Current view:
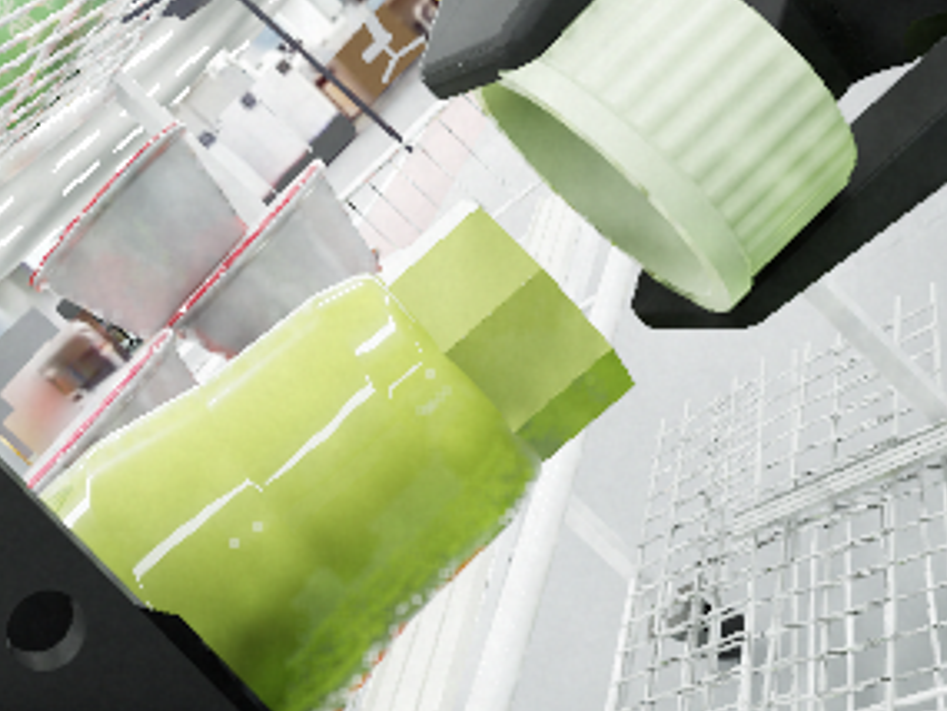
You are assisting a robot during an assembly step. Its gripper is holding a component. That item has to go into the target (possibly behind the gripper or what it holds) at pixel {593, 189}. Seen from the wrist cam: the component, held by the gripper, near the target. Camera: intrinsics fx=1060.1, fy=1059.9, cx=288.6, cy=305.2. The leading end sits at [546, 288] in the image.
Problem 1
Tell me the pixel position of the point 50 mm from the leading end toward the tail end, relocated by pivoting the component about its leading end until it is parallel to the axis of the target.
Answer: [226, 615]
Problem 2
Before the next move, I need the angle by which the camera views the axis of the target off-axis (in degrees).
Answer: 80 degrees
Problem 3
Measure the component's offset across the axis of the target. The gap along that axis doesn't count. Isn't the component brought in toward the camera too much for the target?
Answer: No
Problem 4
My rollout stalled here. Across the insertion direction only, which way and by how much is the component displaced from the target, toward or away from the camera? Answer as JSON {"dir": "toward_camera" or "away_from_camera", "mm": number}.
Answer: {"dir": "away_from_camera", "mm": 14.9}
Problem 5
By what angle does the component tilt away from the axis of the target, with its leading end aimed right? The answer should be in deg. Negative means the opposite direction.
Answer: +4
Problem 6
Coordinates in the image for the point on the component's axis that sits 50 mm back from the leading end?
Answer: [203, 589]
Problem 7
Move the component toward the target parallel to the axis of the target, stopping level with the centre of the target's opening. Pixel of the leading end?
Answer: [601, 232]
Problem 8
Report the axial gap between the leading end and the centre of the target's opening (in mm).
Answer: 8.2 mm
